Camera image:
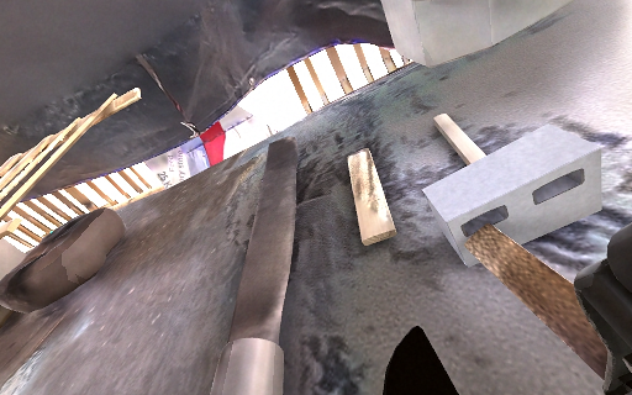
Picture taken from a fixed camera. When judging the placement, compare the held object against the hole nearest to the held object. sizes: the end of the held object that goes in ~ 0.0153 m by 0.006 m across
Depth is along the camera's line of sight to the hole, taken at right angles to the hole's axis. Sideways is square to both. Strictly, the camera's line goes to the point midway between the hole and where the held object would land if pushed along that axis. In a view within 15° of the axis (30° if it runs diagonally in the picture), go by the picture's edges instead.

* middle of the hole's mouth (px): (484, 221)
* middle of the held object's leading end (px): (478, 236)
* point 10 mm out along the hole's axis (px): (498, 235)
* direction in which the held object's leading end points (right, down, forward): [-0.16, -0.44, 0.88]
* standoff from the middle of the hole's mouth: 1.6 mm
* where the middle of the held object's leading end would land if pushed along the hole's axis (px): (476, 233)
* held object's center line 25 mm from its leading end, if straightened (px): (514, 279)

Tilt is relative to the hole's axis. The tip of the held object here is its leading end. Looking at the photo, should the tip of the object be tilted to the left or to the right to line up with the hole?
To the right.

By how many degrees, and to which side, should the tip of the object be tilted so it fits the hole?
8° to the right

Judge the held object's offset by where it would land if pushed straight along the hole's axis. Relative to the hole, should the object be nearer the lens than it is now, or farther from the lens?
Nearer

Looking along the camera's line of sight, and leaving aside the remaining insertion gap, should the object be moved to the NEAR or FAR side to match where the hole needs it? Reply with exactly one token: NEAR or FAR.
NEAR

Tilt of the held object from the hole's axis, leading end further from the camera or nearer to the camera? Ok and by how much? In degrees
2 degrees further

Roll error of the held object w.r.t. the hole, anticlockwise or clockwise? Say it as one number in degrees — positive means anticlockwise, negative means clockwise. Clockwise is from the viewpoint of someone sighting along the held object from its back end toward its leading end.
18

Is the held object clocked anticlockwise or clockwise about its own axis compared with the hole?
anticlockwise
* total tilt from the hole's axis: 9 degrees
